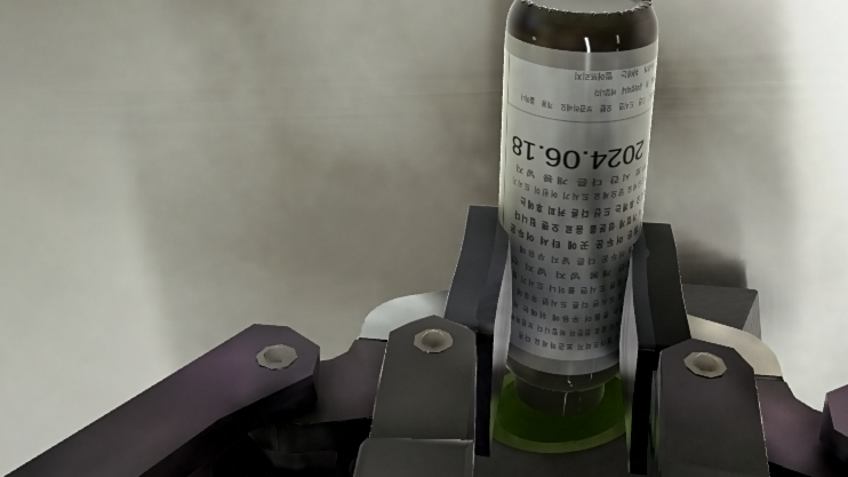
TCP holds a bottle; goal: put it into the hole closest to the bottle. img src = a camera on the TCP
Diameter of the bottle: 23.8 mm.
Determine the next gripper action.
Swing the bottle's tail end 8.8° left and 7.1° farther from the camera, pivoting on its leading end. Shift the bottle 1.5 mm farther from the camera. Then push it straight in.

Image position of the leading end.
(559, 386)

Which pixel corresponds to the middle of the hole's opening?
(561, 401)

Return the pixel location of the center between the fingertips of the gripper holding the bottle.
(566, 264)

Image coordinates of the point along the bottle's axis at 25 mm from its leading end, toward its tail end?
(566, 263)

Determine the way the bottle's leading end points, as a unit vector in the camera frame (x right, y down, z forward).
[-0.03, 0.95, 0.32]

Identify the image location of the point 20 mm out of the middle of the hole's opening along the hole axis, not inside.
(549, 299)

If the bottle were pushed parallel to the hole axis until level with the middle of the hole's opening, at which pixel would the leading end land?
(561, 406)
